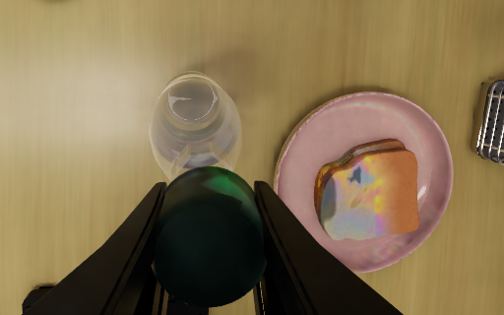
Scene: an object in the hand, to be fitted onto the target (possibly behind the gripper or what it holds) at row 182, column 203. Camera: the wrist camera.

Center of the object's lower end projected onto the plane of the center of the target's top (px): (203, 182)
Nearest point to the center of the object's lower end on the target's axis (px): (208, 216)
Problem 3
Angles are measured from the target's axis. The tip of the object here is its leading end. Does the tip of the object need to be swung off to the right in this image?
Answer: No.
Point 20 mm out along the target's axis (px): (207, 208)
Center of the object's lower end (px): (208, 216)
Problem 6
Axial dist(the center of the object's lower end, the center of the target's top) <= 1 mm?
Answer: No
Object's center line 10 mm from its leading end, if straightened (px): (211, 236)
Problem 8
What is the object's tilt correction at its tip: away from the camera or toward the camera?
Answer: The tip needs 2° toward the camera.
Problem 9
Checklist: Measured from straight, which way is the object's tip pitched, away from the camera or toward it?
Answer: The tip is pitched 2° away from the camera.
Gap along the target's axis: 24.7 mm
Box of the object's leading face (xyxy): [157, 166, 259, 265]
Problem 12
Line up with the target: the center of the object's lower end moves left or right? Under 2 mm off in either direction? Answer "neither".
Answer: neither
